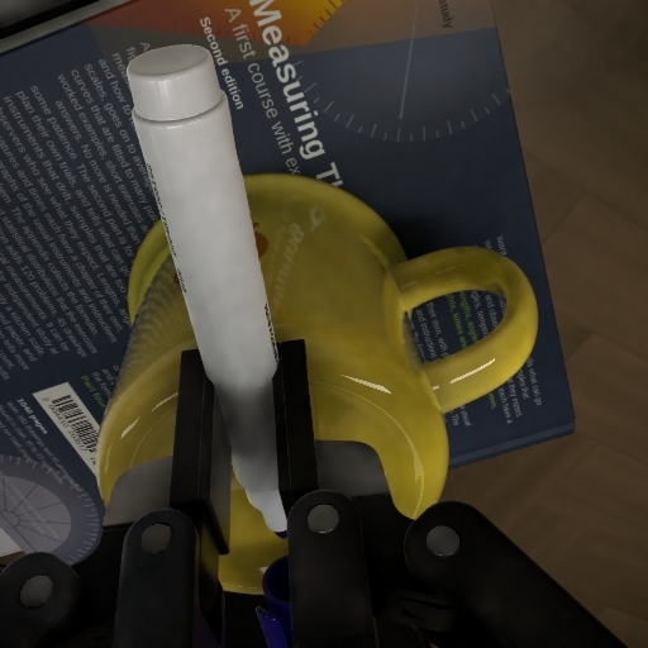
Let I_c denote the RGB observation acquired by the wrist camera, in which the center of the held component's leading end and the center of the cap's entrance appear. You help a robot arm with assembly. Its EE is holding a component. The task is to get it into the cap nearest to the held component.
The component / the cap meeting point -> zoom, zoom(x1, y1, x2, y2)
zoom(160, 438, 370, 648)
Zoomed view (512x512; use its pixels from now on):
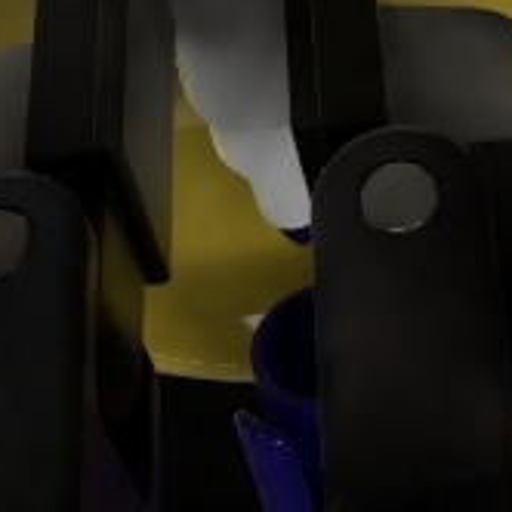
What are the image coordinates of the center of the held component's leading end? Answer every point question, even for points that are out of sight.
(304, 240)
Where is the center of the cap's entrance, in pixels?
(324, 342)
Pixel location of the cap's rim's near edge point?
(337, 395)
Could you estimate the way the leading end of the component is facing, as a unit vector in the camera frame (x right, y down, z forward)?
[0.10, 0.76, 0.64]
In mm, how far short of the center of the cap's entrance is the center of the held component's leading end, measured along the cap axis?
8 mm
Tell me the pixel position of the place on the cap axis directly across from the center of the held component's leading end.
(312, 293)
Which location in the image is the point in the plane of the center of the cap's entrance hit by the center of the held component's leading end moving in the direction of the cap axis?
(316, 288)
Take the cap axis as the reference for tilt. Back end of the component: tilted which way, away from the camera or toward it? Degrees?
Toward the camera, 7°
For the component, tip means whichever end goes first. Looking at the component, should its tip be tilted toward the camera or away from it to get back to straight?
toward
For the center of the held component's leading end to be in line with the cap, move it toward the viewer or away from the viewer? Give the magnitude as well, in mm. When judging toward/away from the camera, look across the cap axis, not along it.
Toward, 7 mm
